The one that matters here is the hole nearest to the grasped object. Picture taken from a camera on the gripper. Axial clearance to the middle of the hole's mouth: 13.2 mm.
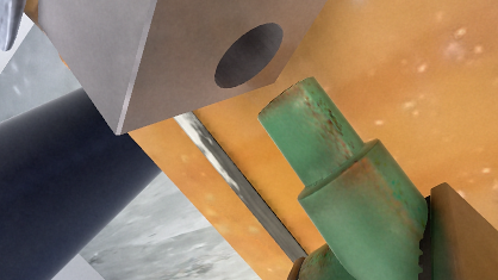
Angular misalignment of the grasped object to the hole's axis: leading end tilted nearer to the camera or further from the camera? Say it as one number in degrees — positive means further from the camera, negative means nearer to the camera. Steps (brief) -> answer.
If it were straight, the grasped object would be seen about 73° from end-on
It's seen about 80° from end-on
Its rear end leans 80 - 73 = 7° further from the camera, so its leading end points nearer to the camera
Answer: -7
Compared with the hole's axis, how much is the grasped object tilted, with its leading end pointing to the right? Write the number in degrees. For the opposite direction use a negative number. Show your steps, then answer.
Leading end at [285, 97]
50 mm back along its center line: [399, 251]
If it were straight, that would be at [422, 243]
The difference has a component of 22.7 px to the left
At about 4.03 px/mm, that's 22.7 / 4.03 = 5.6 mm
Its rear end leans asin(5.6 / 50) = 6° that way, so its leading end points to the right
Answer: 6
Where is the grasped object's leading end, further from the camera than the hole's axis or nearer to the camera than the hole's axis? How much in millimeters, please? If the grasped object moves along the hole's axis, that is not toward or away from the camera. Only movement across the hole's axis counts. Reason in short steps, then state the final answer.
Leading end at [285, 97], hole at [250, 57]
Gap along the axis ≈ 13.2 mm
Pushed straight in, it lands at [256, 65]
Its miss has a component of 9.9 px further from the camera
Scale that way ≈ 1.52 px/mm
Offset = 9.9 / 1.52 = 6.5 mm
Answer: further, 6.5 mm
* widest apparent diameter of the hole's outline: 86 px
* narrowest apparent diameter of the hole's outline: 39 px
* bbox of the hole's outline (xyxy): [214, 22, 283, 88]
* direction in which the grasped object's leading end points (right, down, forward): [-0.59, -0.79, 0.16]
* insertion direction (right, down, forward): [-0.66, -0.70, 0.27]
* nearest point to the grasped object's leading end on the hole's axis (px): [281, 90]
